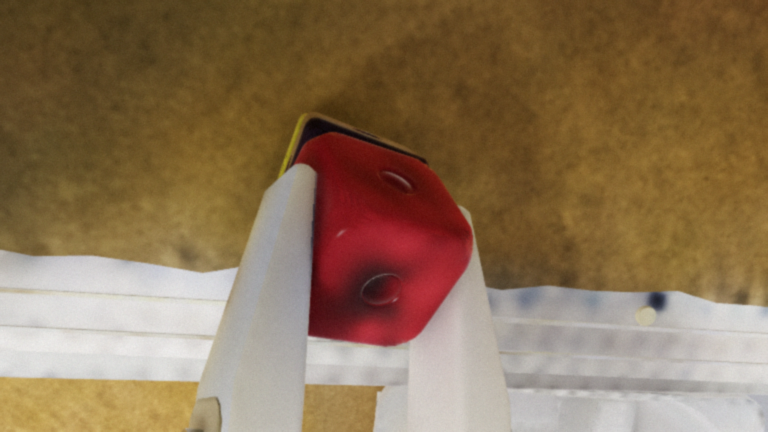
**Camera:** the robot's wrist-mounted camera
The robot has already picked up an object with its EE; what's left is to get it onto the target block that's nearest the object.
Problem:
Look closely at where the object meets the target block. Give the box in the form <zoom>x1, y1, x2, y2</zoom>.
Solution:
<zoom>230, 30, 540, 340</zoom>
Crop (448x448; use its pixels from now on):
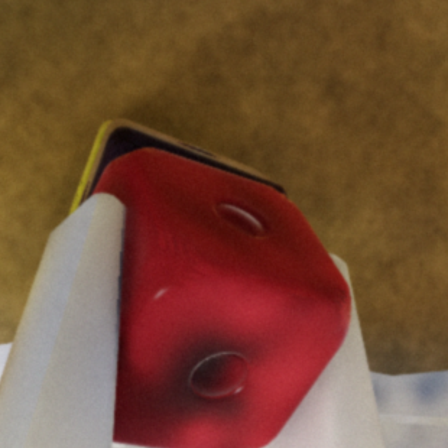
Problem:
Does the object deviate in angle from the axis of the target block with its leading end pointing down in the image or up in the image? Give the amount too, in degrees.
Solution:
25° up
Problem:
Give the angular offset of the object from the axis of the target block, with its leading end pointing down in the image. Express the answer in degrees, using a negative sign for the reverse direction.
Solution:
-25
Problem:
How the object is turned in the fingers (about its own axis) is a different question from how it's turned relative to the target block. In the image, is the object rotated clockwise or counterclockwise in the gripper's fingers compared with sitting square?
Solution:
clockwise
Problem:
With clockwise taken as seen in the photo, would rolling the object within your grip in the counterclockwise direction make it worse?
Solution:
No
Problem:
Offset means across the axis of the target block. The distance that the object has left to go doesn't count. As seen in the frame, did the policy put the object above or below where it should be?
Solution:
Above
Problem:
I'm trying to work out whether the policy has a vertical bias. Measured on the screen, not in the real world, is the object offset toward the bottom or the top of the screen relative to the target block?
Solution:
Top
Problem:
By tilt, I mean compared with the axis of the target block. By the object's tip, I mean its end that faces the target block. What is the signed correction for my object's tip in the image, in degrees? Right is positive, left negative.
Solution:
9°
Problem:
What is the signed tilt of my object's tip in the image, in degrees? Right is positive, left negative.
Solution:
-9°
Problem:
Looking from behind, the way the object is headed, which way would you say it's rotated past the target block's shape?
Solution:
Clockwise.
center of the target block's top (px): (172, 249)
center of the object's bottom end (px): (166, 242)
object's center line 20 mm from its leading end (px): (197, 318)
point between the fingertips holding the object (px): (203, 242)
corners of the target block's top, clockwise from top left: (116, 128), (291, 194), (224, 362), (52, 304)
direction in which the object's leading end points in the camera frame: [-0.28, -0.59, 0.75]
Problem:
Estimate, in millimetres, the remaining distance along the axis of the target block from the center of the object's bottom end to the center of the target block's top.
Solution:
Can't tell exactly when looking along the axis: probably 3 to 20 mm. A side view would help.
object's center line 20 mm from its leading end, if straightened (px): (175, 266)
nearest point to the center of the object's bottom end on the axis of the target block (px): (178, 262)
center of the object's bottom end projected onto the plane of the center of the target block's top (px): (161, 230)
